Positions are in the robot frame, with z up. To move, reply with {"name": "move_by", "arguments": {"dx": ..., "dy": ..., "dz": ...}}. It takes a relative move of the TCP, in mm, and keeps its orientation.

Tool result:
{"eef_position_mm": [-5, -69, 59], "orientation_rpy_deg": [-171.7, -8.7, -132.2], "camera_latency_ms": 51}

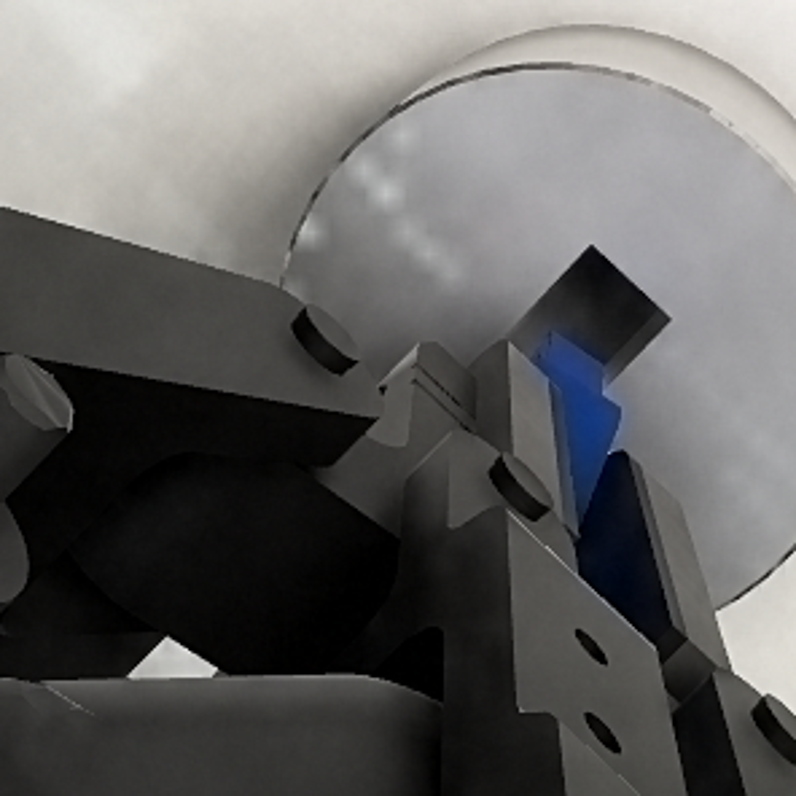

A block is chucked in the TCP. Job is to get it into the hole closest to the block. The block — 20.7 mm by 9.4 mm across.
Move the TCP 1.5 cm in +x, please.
{"name": "move_by", "arguments": {"dx": 15, "dy": 0, "dz": 0}}

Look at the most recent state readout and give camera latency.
51 ms
